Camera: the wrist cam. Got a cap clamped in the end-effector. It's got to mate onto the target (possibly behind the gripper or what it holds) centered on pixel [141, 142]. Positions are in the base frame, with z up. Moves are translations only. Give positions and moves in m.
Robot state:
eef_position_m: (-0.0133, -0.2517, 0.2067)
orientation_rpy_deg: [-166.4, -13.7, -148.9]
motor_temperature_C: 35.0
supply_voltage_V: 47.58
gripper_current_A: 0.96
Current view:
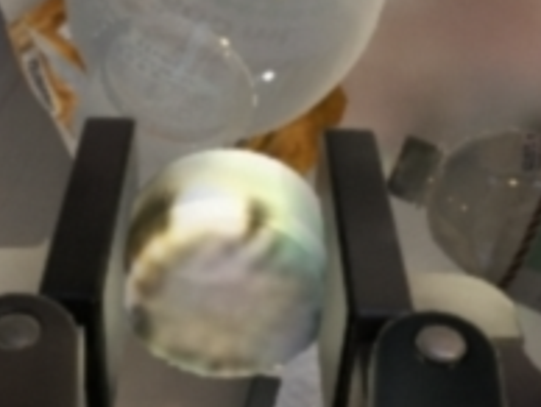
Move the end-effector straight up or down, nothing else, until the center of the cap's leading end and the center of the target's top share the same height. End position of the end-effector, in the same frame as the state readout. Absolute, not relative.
(-0.0133, -0.2517, 0.1868)

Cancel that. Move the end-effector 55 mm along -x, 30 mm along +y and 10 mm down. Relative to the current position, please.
(-0.0550, 0.0300, -0.0100)
